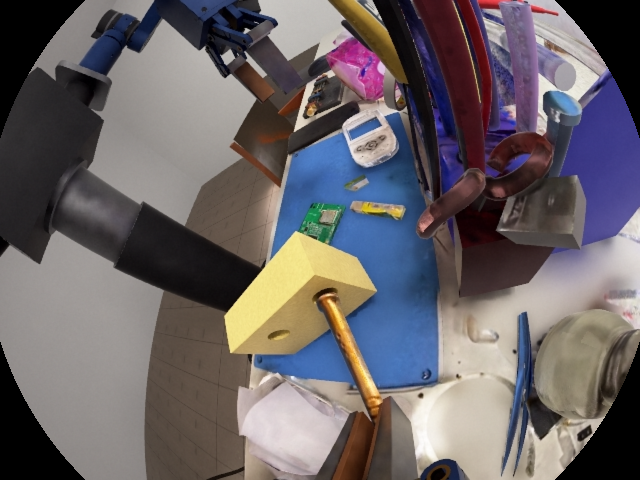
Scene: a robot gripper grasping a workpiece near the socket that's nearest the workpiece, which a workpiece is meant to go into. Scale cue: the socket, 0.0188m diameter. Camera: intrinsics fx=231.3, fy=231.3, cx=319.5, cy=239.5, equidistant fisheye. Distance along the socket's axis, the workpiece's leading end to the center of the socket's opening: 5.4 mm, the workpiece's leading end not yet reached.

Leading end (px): [326, 297]
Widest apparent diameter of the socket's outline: 28 px
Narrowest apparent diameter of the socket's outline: 13 px
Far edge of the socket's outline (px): [327, 301]
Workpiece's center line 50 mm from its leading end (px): [358, 369]
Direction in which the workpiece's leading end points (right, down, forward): [-0.33, -0.65, 0.68]
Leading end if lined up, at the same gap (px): [327, 302]
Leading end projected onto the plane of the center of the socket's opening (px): [323, 291]
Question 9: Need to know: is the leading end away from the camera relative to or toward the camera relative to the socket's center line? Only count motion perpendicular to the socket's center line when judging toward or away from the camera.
Toward
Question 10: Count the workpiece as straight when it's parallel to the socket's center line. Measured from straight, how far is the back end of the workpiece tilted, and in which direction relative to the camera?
2°, toward the camera
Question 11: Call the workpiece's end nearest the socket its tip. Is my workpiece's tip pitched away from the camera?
Yes.
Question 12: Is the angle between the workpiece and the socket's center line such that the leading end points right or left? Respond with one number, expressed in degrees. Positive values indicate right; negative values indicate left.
1
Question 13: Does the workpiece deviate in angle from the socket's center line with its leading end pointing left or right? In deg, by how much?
Right, 1°
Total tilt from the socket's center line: 2°
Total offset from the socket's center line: 7.0 mm
